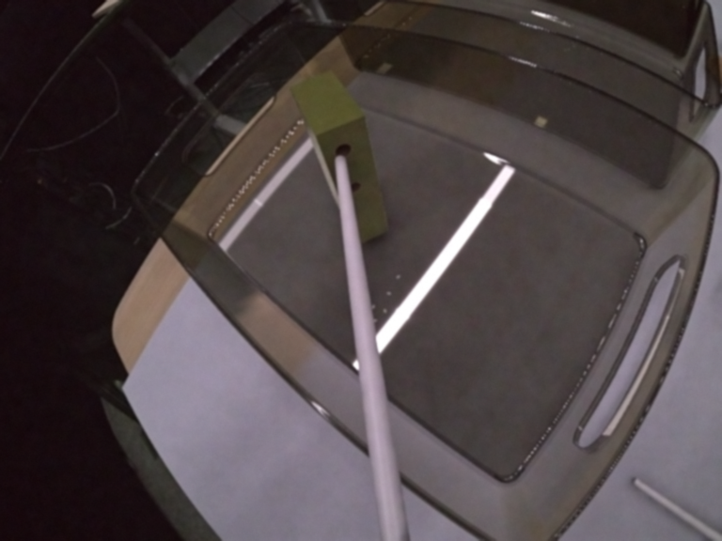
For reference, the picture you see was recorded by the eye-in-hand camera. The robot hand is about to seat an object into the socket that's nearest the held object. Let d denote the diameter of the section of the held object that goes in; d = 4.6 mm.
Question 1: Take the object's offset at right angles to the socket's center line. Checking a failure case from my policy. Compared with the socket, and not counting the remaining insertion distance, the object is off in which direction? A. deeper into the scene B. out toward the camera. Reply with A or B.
A
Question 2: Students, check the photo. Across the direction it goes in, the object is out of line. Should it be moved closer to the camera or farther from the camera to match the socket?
Closer
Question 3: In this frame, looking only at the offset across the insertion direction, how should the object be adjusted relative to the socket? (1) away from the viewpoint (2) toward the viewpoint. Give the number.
2
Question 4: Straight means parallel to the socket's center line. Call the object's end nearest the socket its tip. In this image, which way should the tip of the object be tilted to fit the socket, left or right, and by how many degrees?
Left, 12 degrees
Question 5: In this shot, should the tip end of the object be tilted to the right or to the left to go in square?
It should be tilted to the left.
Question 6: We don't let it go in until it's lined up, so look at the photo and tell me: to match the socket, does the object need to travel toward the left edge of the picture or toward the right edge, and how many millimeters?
Toward the right edge, 2.6 mm
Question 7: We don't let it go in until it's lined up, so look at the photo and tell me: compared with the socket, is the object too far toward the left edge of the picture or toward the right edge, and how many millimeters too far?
Toward the left edge, 2.6 mm
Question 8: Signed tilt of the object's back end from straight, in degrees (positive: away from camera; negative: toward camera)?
-10°
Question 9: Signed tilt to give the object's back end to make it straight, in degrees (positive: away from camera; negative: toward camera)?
+10°
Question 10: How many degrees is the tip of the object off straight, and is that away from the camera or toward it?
10°, away from the camera
